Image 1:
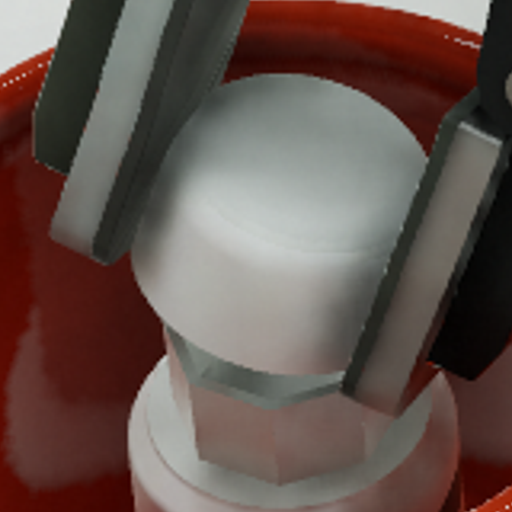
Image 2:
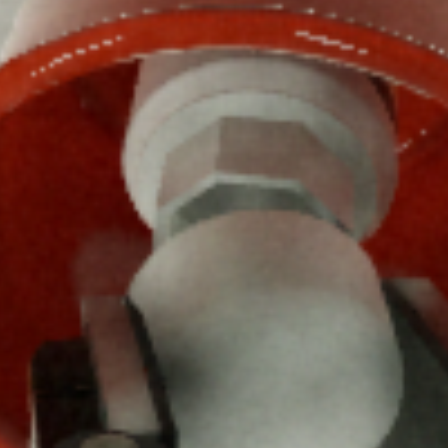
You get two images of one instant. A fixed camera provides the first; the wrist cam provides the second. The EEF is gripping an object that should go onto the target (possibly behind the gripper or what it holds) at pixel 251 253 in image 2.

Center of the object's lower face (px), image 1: [276, 264]
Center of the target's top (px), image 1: [283, 323]
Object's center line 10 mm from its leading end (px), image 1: [295, 200]
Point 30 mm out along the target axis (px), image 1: [262, 125]
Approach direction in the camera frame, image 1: [0.03, 0.72, 0.69]
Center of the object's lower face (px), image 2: [251, 320]
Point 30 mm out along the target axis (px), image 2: [233, 431]
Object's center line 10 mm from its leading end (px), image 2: [267, 374]
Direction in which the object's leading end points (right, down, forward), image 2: [-0.06, -0.46, 0.88]
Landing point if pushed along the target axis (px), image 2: [256, 262]
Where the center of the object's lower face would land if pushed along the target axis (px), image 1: [283, 333]
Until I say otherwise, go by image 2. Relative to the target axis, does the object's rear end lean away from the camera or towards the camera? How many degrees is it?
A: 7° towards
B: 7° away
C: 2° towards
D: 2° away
A
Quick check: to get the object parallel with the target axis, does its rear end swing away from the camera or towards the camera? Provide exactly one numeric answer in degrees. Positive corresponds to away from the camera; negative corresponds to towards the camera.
7
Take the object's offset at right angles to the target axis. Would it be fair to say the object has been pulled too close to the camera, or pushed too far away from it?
pushed
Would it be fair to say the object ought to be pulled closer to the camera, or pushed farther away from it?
pulled
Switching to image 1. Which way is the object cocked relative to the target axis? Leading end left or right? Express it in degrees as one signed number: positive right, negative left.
-16
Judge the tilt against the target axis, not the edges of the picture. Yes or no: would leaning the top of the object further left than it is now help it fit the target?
yes
